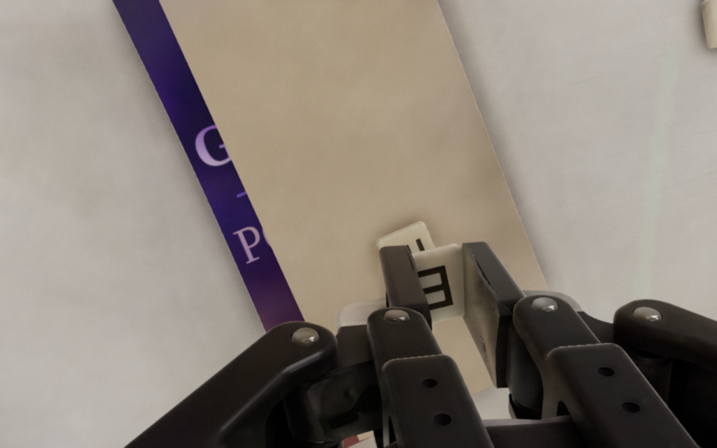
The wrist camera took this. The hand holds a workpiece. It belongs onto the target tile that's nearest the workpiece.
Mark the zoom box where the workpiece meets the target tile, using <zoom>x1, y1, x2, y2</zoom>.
<zoom>300, 150, 510, 360</zoom>
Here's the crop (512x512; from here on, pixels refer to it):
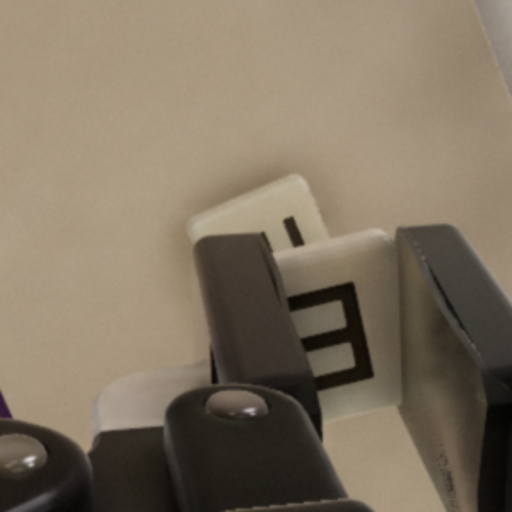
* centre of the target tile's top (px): (268, 257)
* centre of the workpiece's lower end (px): (320, 326)
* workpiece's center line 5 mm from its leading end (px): (328, 337)
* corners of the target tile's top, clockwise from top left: (184, 224), (304, 172), (352, 289), (234, 340)
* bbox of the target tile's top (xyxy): [184, 172, 352, 340]
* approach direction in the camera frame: [-0.06, -0.14, 0.99]
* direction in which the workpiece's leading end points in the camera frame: [-0.06, -0.13, 0.99]
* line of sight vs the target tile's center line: 13 degrees
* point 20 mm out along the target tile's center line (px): (288, 284)

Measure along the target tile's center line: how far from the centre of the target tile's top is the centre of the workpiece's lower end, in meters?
Can't tell exactly when looking along the axis: about 0.0520 to 0.0770 m. A look from the side would help.
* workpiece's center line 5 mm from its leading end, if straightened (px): (328, 337)
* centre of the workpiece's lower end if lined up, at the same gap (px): (340, 354)
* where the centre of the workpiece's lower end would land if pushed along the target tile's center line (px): (253, 236)

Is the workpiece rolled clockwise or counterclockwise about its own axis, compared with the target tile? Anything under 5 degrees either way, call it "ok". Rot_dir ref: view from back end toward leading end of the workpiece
clockwise

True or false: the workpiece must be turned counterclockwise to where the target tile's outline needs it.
True

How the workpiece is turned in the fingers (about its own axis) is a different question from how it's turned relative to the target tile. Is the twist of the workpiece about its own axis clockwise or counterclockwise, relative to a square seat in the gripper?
counterclockwise

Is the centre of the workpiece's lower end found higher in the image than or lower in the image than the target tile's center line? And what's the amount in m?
0.0032 m higher

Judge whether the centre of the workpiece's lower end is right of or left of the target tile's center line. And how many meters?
0.0023 m left

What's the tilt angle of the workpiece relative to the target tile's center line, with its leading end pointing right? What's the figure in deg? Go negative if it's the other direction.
0
